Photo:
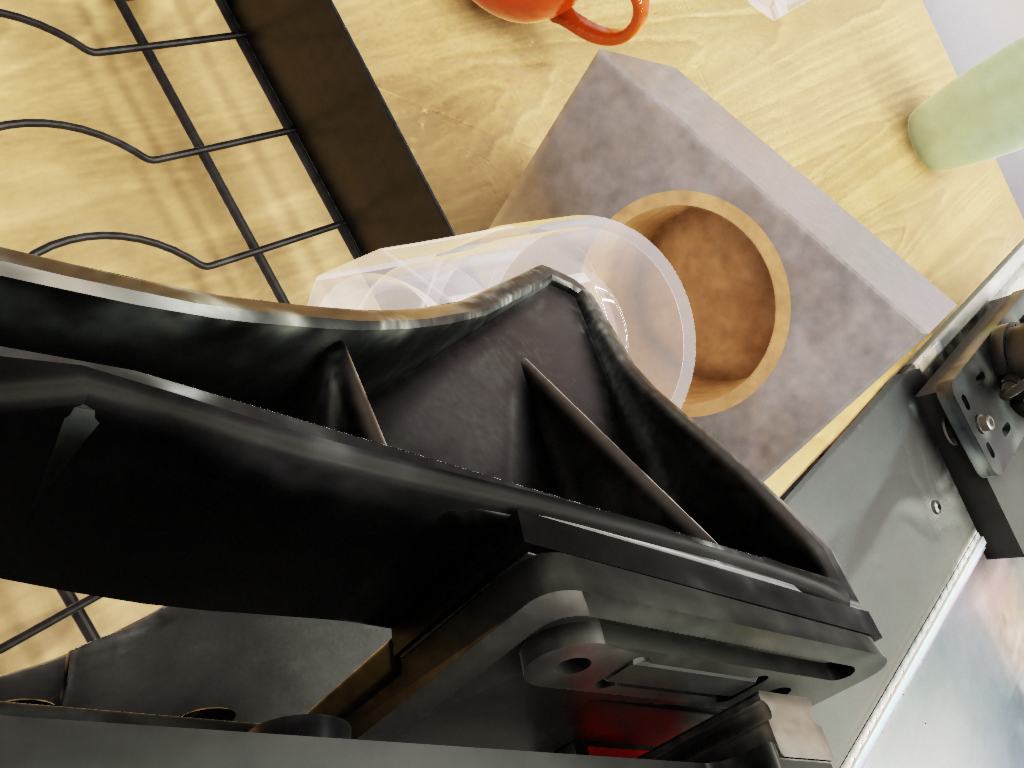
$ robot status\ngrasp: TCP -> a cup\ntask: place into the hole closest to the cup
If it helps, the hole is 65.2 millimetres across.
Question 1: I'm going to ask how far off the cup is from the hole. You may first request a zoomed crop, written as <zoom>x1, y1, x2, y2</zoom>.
<zoom>410, 120, 880, 590</zoom>
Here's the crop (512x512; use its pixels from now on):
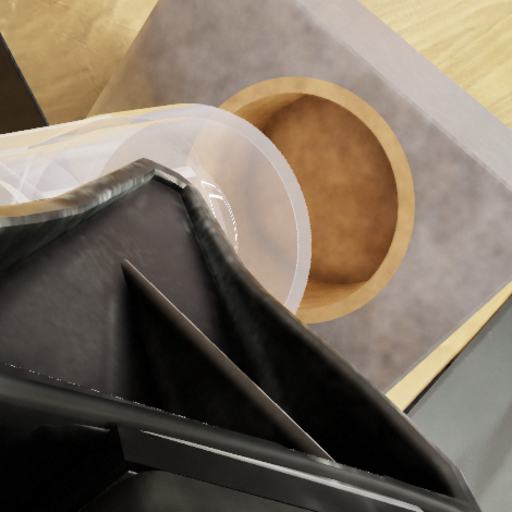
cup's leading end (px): [183, 241]
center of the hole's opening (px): [288, 203]
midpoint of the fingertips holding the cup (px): [31, 266]
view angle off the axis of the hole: 25 deg
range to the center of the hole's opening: 26.4 cm
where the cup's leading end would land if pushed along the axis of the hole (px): [297, 203]
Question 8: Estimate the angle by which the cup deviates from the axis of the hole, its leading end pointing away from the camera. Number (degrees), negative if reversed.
+1
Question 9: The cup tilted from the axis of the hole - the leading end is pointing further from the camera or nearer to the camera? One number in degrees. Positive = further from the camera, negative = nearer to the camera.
+1
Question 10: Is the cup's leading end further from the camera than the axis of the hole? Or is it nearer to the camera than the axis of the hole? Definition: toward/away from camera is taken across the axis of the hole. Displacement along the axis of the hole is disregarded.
nearer
